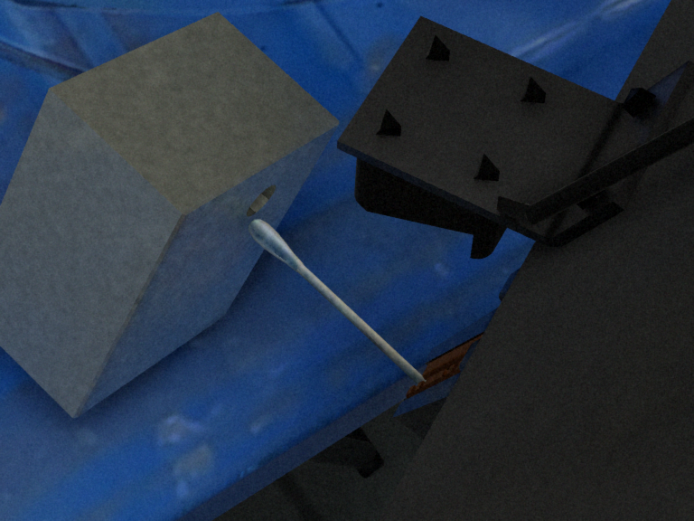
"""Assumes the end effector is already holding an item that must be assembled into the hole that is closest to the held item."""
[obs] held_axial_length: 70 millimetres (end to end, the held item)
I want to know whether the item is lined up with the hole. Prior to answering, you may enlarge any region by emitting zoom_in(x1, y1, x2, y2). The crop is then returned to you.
zoom_in(160, 170, 340, 350)
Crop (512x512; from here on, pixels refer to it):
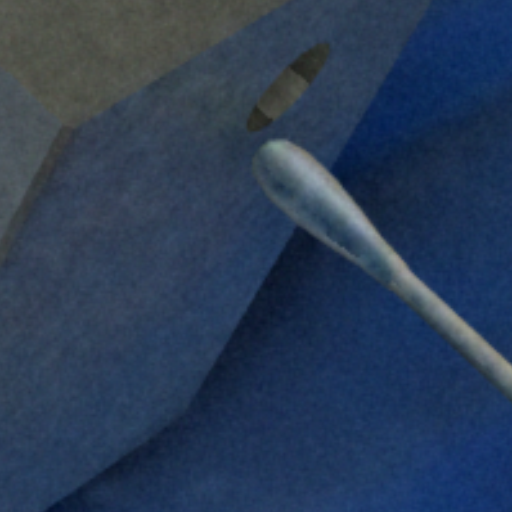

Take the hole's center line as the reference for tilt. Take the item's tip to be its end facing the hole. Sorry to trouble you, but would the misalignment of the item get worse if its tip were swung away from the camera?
Yes

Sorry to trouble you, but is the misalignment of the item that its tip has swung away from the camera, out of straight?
Yes

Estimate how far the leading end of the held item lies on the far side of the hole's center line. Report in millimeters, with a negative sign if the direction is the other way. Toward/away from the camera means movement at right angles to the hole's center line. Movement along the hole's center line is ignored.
+1.9

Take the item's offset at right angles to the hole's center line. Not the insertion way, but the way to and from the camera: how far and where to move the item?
1.9 mm closer to the camera

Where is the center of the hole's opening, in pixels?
[288, 87]

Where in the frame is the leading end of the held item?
[261, 149]

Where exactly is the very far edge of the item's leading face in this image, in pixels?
[268, 156]

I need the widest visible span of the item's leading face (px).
51

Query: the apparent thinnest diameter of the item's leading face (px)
19

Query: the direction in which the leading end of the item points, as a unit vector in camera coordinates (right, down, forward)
[-0.70, -0.64, 0.31]

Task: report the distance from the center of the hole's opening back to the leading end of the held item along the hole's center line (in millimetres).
1.3

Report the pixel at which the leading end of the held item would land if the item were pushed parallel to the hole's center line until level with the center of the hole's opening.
[249, 138]

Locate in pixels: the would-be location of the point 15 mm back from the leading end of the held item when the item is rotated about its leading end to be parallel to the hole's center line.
[403, 282]
